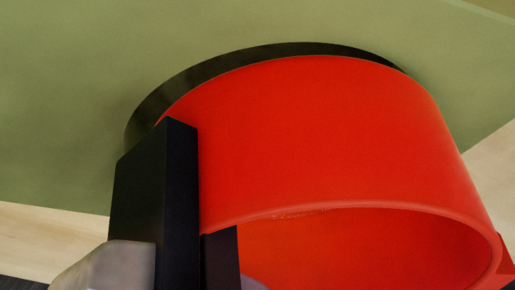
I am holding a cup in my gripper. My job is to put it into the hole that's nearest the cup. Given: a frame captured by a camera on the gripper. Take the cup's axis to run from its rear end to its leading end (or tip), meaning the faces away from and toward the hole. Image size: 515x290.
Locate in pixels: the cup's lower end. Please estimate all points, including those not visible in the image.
(286, 146)
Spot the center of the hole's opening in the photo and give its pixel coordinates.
(269, 143)
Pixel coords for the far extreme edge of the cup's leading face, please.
(298, 209)
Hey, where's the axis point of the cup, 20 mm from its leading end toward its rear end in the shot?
(300, 220)
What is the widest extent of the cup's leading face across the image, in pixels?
289 px
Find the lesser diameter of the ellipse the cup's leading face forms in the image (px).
157 px
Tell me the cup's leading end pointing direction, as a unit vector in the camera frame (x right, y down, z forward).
[-0.02, -0.77, 0.63]
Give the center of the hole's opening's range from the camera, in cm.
14.4 cm
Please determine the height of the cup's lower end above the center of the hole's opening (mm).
1.4 mm
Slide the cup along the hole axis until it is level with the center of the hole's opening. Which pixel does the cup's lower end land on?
(285, 141)
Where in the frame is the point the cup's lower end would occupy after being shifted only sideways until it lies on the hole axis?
(270, 148)
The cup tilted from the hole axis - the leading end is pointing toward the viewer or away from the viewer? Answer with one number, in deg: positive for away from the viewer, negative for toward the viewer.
0.8
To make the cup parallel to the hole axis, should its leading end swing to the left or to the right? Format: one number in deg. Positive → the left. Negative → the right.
1.2
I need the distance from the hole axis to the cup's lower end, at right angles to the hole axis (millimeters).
4.1 mm
